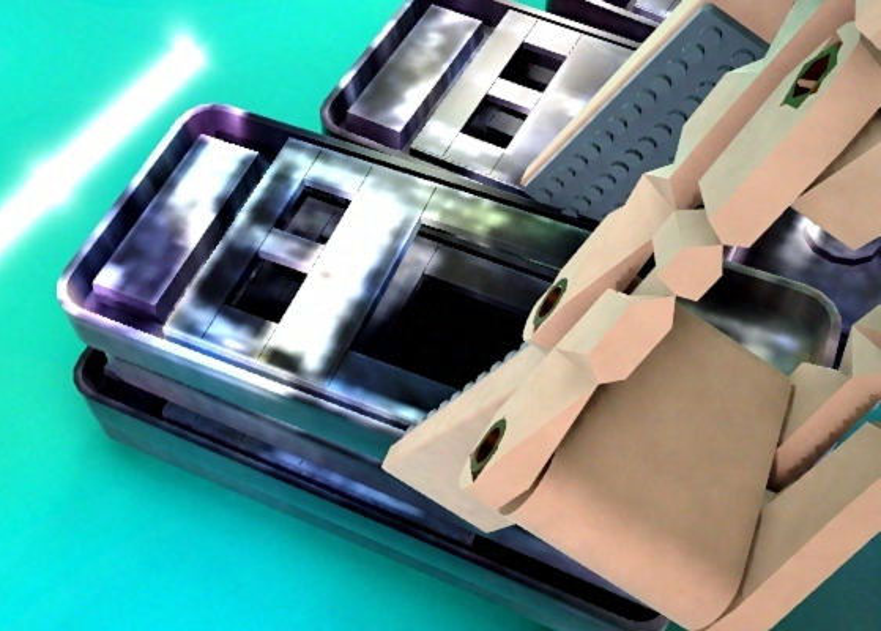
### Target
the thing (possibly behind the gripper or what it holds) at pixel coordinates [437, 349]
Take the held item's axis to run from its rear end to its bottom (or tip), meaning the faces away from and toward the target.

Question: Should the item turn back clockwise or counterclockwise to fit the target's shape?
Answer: clockwise
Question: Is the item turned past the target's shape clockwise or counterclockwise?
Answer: counterclockwise
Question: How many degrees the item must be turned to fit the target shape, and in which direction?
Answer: 2° clockwise
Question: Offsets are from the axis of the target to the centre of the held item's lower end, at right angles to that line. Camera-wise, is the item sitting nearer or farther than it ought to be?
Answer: nearer
